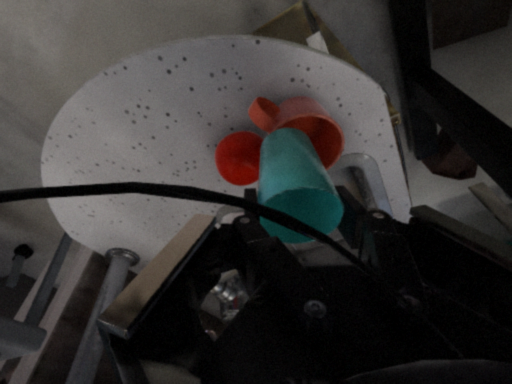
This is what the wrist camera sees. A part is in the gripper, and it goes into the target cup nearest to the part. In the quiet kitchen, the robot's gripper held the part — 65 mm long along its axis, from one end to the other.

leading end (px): (285, 149)
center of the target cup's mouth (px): (304, 149)
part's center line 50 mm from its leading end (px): (295, 198)
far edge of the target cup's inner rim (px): (309, 176)
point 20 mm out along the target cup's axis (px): (308, 166)
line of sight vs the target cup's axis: 37 degrees
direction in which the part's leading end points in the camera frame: [-0.04, -0.70, 0.71]
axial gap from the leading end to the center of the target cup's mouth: 3.0 mm
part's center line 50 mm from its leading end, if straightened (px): (293, 198)
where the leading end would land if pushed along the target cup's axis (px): (285, 146)
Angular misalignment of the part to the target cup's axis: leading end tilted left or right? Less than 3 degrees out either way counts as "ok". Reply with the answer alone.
ok
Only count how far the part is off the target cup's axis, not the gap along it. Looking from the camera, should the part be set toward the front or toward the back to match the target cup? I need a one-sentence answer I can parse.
It should be set toward the back.
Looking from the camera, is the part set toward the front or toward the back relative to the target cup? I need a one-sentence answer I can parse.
It is set toward the front.
